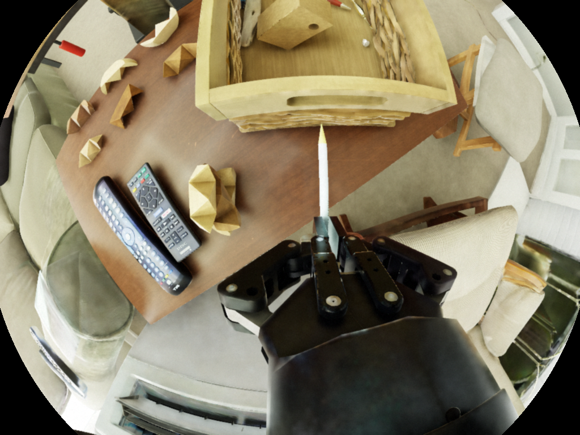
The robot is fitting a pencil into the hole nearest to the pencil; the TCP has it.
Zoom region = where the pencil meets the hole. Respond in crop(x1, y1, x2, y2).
crop(230, 0, 400, 170)
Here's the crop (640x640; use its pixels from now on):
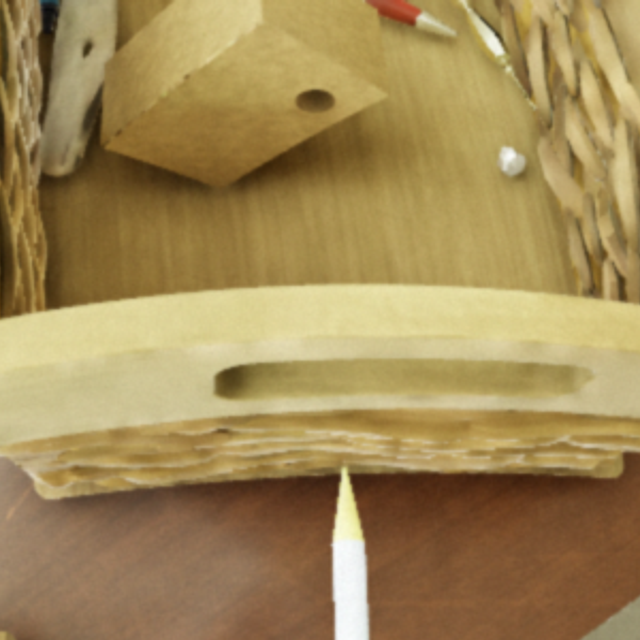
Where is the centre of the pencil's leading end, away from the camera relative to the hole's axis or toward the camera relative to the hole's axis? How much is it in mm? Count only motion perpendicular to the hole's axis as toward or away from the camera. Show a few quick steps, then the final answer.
Leading end at (344,467), hole at (315,101)
Gap along the axis ≈ 110.7 mm
Pushed straight in, it lands at (322,101)
Its miss has a component of 0.8 px away from the camera
Scale that way ≈ 2.11 px/mm
Offset = 0.8 / 2.11 = 0.4 mm
Answer: away, 0.4 mm
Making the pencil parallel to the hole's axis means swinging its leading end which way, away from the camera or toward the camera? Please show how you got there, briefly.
If it were straight, the pencil would be seen about 77° from end-on
It's seen about 70° from end-on
Its rear end leans 77 - 70 = 7° toward the camera, so its leading end points away from the camera
Answer: toward
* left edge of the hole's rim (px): (294,102)
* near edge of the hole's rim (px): (314,89)
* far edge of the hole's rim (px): (316,112)
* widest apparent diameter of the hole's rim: 41 px
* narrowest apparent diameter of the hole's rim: 23 px
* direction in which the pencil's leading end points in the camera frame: [-0.02, -1.00, -0.09]
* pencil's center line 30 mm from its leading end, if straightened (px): (347,592)
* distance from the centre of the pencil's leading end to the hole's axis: 1.9 mm
